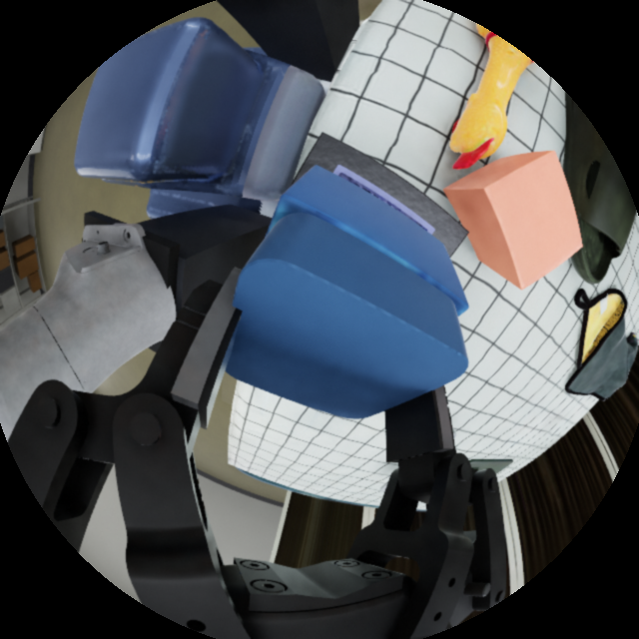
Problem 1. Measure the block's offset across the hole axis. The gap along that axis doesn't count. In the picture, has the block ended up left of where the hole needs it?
Yes

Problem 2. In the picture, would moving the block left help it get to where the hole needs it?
No

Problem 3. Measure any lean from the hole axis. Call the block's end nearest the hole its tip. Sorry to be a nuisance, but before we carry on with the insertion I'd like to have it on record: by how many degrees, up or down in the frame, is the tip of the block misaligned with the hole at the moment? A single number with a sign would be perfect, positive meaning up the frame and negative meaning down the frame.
+19°

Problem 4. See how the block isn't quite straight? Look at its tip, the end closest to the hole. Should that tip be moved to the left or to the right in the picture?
Left

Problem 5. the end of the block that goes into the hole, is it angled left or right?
right

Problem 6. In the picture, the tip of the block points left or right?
right
